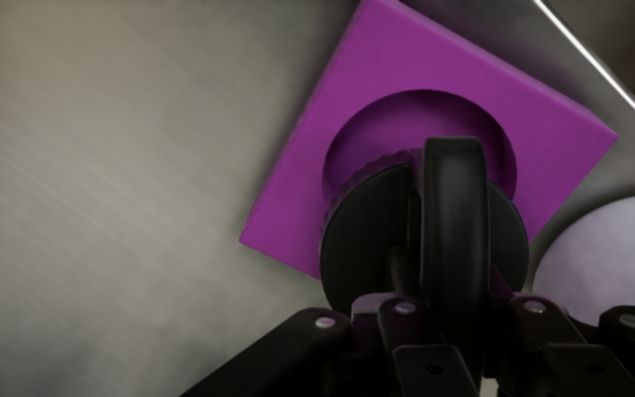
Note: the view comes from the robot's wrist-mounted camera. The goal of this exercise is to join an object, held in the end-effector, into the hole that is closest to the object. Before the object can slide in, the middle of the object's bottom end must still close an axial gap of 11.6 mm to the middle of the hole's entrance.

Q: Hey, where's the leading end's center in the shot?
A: (414, 243)
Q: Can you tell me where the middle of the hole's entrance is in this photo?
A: (417, 183)
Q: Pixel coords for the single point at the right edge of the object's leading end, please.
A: (510, 226)
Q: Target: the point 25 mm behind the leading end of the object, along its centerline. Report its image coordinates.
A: (426, 268)
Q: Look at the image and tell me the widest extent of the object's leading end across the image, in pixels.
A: 193
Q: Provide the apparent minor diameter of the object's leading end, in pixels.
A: 180
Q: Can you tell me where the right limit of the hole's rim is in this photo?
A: (517, 167)
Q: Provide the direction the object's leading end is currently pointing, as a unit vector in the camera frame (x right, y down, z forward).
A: [0.01, -0.24, 0.97]
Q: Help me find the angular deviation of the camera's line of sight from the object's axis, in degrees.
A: 21
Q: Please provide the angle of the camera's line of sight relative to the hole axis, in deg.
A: 26
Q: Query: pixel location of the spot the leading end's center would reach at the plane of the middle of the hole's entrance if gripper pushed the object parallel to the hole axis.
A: (412, 227)
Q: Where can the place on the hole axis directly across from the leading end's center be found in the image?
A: (420, 197)
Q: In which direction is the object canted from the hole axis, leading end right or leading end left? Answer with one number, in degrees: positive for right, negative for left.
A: -6
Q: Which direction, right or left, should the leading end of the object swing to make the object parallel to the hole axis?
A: right
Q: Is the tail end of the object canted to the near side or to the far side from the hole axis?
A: near side
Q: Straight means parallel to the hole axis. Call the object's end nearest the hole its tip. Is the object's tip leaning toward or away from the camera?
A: It's leaning away from the camera.
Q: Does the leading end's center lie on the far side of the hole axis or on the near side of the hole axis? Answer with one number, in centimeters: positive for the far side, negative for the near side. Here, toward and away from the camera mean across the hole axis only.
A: 1.79
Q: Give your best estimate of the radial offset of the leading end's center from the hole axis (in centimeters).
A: 1.84
